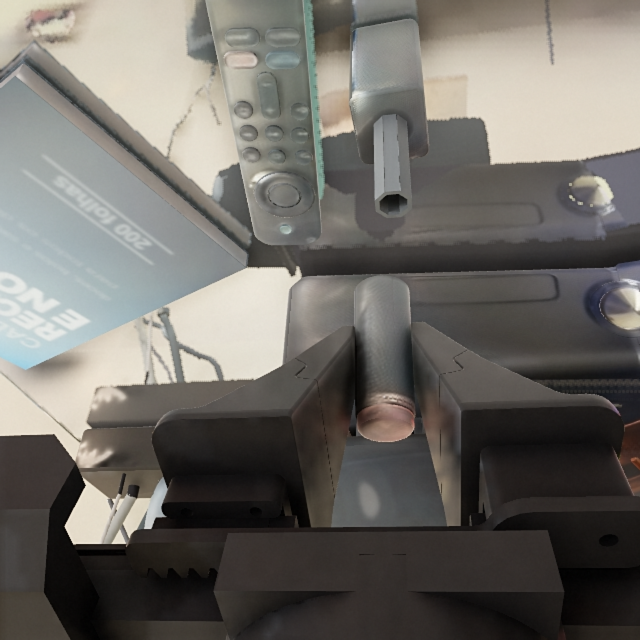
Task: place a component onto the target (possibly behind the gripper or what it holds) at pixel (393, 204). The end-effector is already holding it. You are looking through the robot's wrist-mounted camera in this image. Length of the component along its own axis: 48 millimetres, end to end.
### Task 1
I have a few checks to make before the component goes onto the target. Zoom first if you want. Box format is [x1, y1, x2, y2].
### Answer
[220, 120, 570, 470]
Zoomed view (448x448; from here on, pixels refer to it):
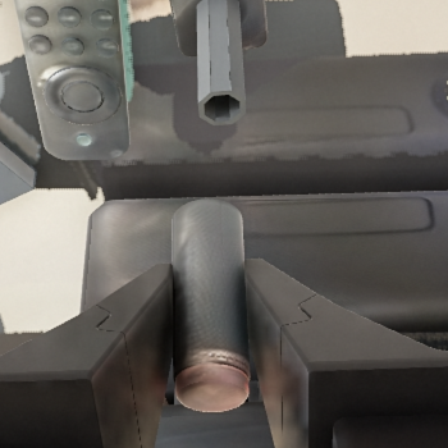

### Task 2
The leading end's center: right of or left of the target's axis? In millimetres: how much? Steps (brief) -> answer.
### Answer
Leading end at (207, 221), target at (222, 108)
Gap along the axis ≈ 31.6 mm
Pushed straight on, it lands at (205, 127)
Its miss has a component of 17.6 px left
Scale that way ≈ 3.83 px/mm
Offset = 17.6 / 3.83 = 4.6 mm
Answer: 4.6 mm left

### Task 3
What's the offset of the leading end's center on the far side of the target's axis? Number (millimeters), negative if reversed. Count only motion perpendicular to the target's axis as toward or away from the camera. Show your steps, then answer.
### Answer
Leading end at (207, 221), target at (222, 108)
Gap along the axis ≈ 31.6 mm
Pushed straight on, it lands at (205, 127)
Its miss has a component of 18.5 px away from the camera
Scale that way ≈ 2.73 px/mm
Offset = 18.5 / 2.73 = 6.8 mm
Answer: 6.8
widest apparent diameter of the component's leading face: 71 px
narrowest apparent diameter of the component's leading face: 44 px
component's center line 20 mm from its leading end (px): (208, 289)
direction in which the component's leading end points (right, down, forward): [0.04, -0.81, 0.59]
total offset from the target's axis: 8.2 mm
